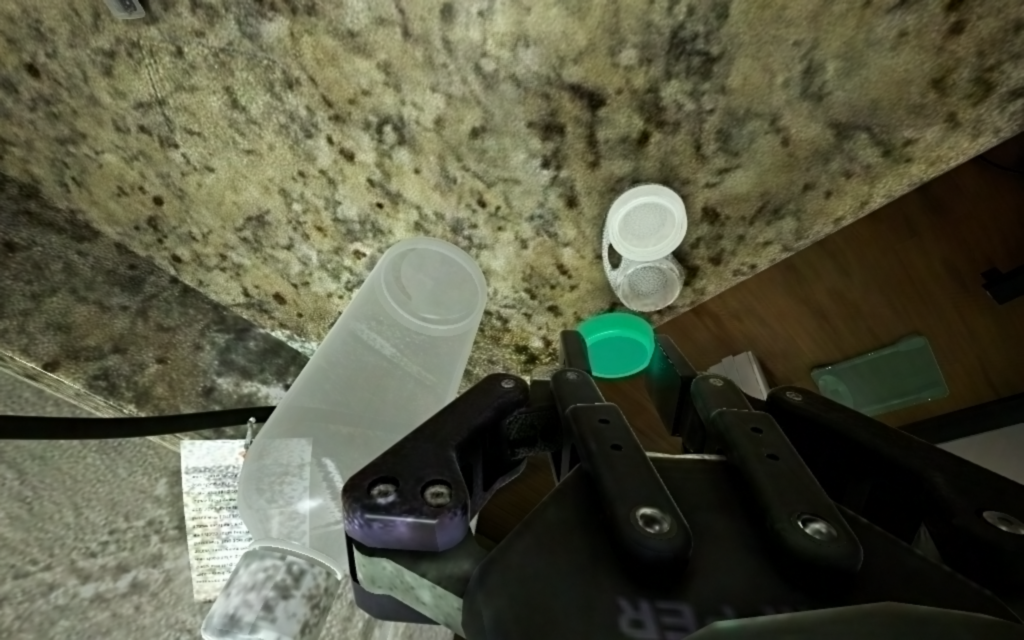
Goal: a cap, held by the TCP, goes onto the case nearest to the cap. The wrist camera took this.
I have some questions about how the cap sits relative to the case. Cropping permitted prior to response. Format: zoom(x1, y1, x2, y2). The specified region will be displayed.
zoom(510, 130, 780, 400)
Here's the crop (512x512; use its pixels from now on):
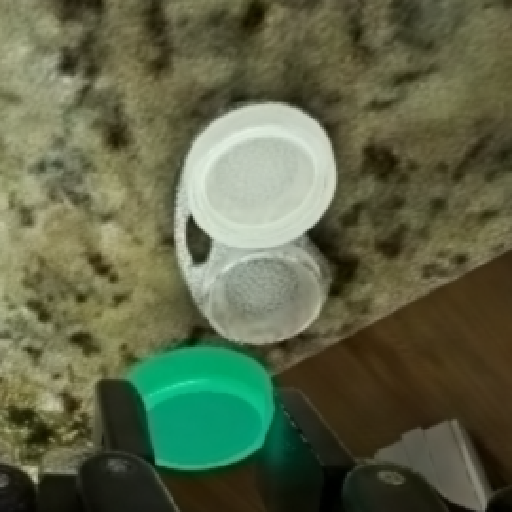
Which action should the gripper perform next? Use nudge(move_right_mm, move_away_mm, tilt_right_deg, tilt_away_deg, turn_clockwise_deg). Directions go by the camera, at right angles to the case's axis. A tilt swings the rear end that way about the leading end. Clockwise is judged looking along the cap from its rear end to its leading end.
nudge(16.8, 6.1, -3, -8, 0)
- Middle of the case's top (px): [263, 301]
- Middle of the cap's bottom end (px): [193, 396]
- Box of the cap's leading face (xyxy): [117, 345, 271, 440]
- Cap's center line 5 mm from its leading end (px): [196, 415]
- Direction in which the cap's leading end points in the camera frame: [0.05, -0.75, 0.66]
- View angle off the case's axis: 38 degrees
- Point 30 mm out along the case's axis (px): [276, 387]
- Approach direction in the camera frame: [0.14, -0.66, 0.74]
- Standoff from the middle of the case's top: 37.1 mm
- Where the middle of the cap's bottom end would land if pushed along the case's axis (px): [188, 289]
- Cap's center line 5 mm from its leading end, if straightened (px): [194, 413]
